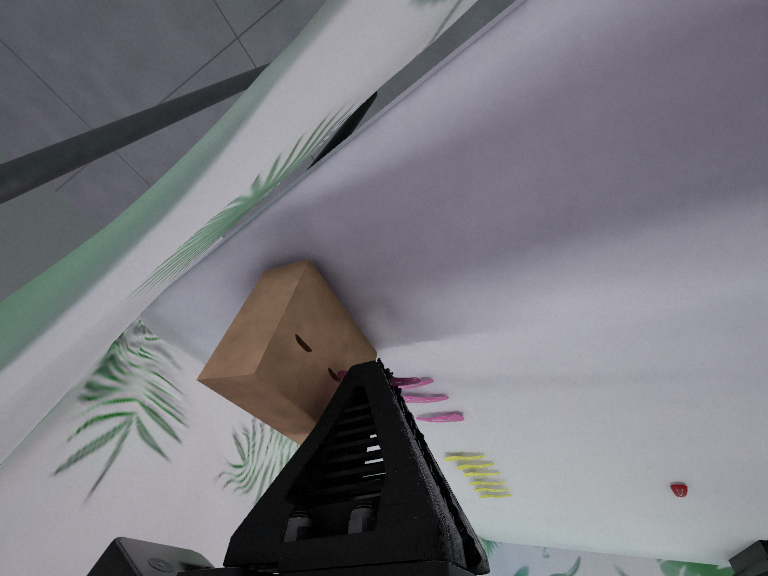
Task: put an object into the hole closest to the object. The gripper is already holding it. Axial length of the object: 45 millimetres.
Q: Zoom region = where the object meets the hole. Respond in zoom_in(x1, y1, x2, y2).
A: zoom_in(320, 310, 450, 440)
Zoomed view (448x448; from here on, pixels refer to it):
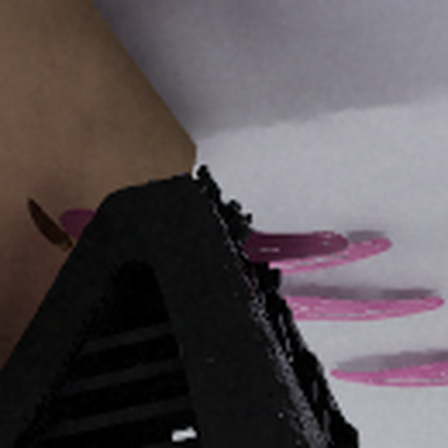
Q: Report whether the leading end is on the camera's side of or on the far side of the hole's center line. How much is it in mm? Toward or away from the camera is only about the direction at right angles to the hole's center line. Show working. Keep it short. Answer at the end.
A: Leading end at (65, 230), hole at (49, 229)
Gap along the axis ≈ 3.9 mm
Pushed straight in, it lands at (43, 231)
Its miss has a component of 6.9 px towards the camera
Scale that way ≈ 3.62 px/mm
Offset = 6.9 / 3.62 = 1.9 mm
=> camera's side, 1.9 mm
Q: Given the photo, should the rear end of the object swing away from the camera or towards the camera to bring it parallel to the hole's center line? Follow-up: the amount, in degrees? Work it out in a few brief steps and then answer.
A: If it were straight, the object would be seen about 58° from end-on
It's seen about 54° from end-on
Its rear end leans 58 - 54 = 4° towards the camera, so its leading end points away from the camera
=> away, 4 degrees
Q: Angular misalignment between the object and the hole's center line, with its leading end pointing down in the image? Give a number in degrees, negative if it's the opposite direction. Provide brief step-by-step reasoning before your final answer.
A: Leading end at (65, 230)
30 mm back along its center line: (242, 243)
If it were straight, that would be at (249, 214)
The difference has a component of 28.8 px down in the image
At about 7.54 px/mm, that's 28.8 / 7.54 = 3.8 mm
Its rear end leans asin(3.8 / 30) = 7° that way, so its leading end points up in the image
=> -7
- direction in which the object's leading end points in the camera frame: [-0.88, 0.08, 0.47]
